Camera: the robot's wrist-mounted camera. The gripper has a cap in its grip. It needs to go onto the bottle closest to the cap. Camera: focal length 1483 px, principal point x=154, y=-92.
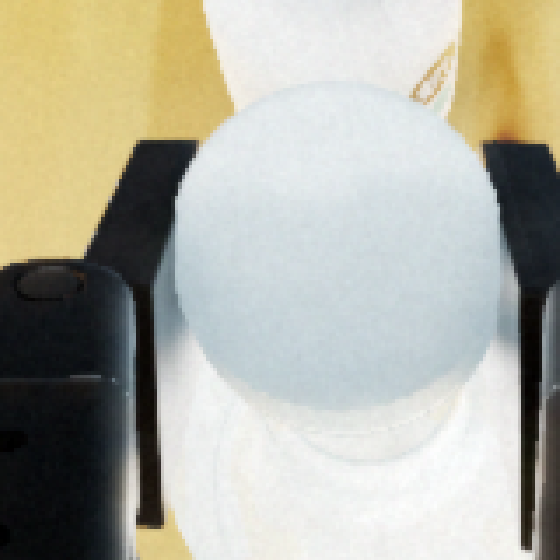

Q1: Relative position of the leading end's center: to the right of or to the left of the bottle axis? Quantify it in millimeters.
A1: 0.9 mm left
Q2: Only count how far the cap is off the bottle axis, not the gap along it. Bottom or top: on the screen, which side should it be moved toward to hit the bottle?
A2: bottom
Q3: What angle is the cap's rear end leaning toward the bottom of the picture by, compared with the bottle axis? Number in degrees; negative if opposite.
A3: -1
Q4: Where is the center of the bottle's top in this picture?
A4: x=362, y=361
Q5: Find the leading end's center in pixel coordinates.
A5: x=341, y=274
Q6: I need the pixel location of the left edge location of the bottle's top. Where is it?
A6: x=255, y=364
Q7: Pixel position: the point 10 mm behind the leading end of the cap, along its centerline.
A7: x=336, y=247
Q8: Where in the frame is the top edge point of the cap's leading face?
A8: x=333, y=124
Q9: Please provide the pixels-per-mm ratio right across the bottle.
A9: 8.7
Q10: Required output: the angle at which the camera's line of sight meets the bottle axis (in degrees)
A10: 9
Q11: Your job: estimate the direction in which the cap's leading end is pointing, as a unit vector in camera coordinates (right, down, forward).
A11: [0.16, 0.45, 0.88]
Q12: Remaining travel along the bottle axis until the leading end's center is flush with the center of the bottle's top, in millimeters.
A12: Hard to tell from nearly end-on: probably 20 to 39 mm. A side view would help.
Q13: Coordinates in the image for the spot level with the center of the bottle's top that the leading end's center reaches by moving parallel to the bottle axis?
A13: x=353, y=341
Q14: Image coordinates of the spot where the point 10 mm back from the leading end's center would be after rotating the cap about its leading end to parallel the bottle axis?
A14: x=337, y=249
